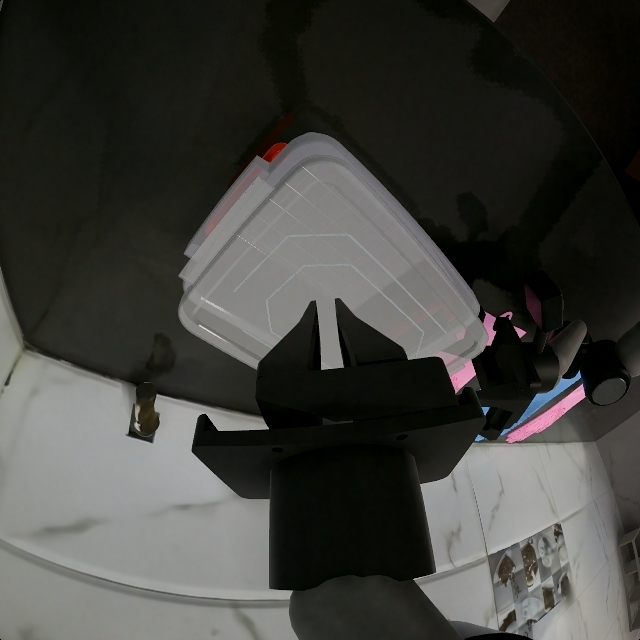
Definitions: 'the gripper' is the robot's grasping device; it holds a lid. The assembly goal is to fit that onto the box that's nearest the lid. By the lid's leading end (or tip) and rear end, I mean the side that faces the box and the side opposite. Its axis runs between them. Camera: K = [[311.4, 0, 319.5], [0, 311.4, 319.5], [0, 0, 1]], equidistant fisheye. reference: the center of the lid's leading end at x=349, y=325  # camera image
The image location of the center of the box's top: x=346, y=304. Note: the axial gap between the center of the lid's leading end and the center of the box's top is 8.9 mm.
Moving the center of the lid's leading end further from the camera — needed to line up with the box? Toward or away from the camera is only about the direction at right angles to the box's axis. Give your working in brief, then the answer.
Leading end at x=349, y=325, box at x=346, y=304
Gap along the axis ≈ 8.9 mm
Pushed straight on, it lands at x=347, y=315
Its miss has a component of 11.8 px further from the camera
Scale that way ≈ 1.03 px/mm
Offset = 11.8 / 1.03 = 11.5 mm
So: No

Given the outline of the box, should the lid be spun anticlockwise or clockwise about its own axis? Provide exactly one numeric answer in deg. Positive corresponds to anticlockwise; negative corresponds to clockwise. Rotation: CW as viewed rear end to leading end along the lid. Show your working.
Across its leading end, its midline runs from x=281, y=374 to x=435, y=260
Matched to the box, that would run from x=282, y=375 to x=434, y=259
So it's rolled about 1° clockwise
So: 1

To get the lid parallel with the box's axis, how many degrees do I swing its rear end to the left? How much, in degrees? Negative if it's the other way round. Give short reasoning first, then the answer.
Leading end at x=349, y=325
10 mm back along its center line: x=351, y=335
If it were straight, that would be at x=351, y=336
The difference has a component of 0.2 px to the right
At about 1.51 px/mm, that's 0.2 / 1.51 = 0.1 mm
Its rear end leans asin(0.1 / 10) = 1° that way, so its leading end points to the left
So: 1

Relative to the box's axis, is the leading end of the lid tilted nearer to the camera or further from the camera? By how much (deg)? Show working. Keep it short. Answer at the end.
Leading end at x=349, y=325
10 mm back along its center line: x=351, y=335
If it were straight, that would be at x=351, y=336
The difference has a component of 0.7 px nearer to the camera
At about 0.98 px/mm, that's 0.7 / 0.98 = 0.7 mm
Its rear end leans asin(0.7 / 10) = 4° that way, so its leading end points further from the camera
So: 4 deg further
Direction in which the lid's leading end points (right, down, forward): [-0.05, -0.67, 0.74]
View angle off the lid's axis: 44 deg
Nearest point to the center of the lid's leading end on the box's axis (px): x=348, y=313
